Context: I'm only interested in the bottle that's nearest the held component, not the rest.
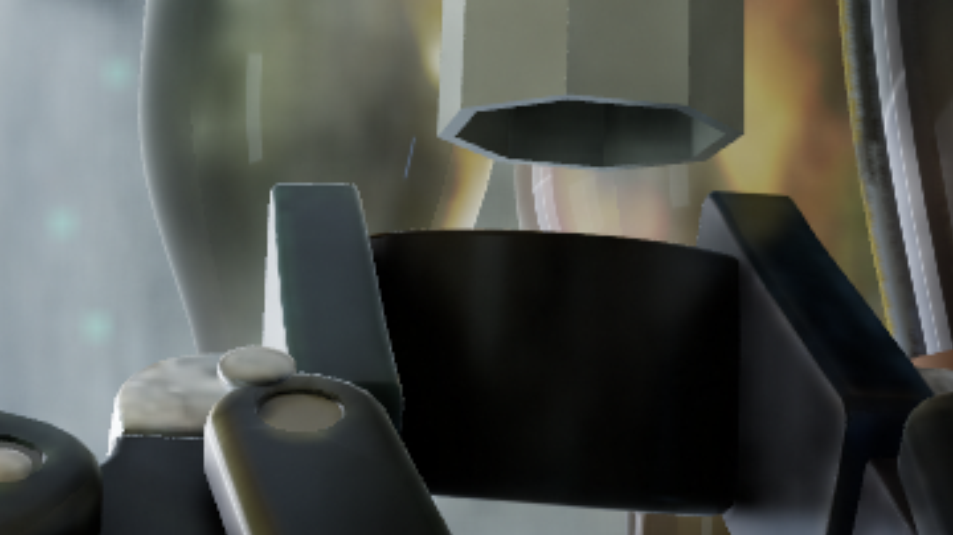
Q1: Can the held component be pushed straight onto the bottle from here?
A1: Not yet. Tilt the held component's back end 5 degrees nearer to the camera, pivoting on its leading end. Move the held component 3 mm to the right and 8 mm further from the camera. Then slide it straight on.
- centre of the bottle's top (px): (585, 137)
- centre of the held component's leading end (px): (546, 250)
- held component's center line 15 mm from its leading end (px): (538, 438)
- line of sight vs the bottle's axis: 76 degrees
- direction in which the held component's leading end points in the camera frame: [0.07, -0.98, 0.16]
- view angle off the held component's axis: 85 degrees
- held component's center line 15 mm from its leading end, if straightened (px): (542, 437)
